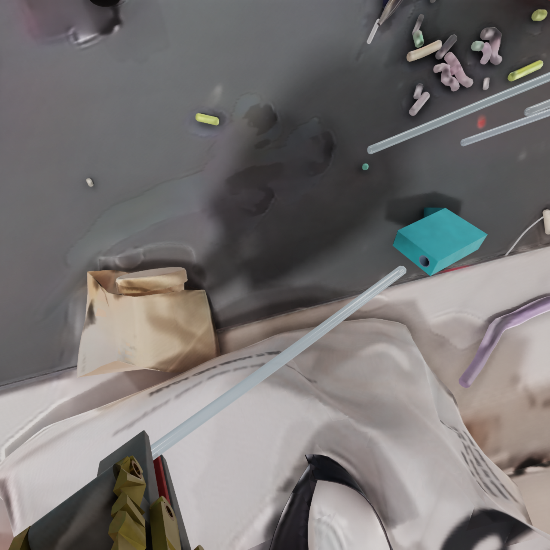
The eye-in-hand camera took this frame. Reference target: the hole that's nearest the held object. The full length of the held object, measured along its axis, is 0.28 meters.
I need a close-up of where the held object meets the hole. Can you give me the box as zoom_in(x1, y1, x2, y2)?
zoom_in(340, 230, 440, 330)
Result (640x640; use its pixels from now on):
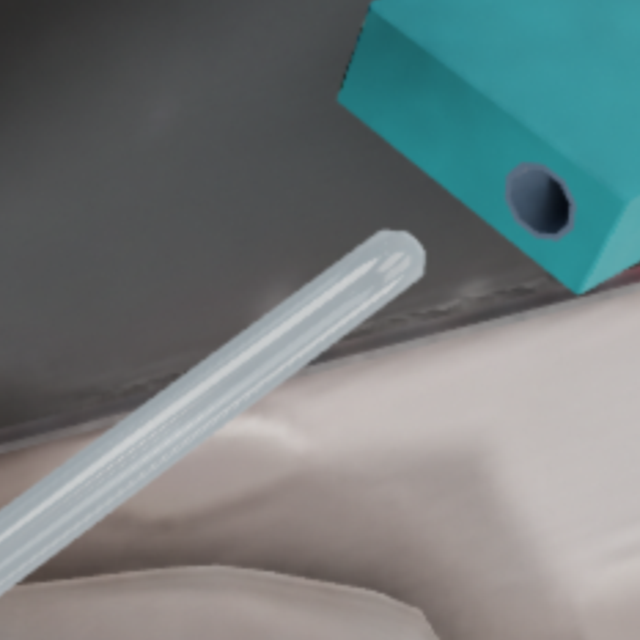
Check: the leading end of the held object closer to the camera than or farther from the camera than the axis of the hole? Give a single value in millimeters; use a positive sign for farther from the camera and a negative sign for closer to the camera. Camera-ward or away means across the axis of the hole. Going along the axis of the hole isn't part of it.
+2
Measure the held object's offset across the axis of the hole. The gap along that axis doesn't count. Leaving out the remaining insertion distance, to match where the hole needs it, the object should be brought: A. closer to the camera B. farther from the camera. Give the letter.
A
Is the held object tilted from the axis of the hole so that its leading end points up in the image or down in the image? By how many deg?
up, 7°
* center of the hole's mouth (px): (539, 201)
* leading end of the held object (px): (410, 246)
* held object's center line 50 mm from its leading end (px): (91, 484)
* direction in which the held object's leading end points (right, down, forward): [0.80, -0.50, 0.34]
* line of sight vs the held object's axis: 51°
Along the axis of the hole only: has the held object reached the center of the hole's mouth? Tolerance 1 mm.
no
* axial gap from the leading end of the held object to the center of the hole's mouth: 17 mm
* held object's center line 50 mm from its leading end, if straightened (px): (58, 432)
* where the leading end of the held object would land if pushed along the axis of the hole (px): (518, 189)
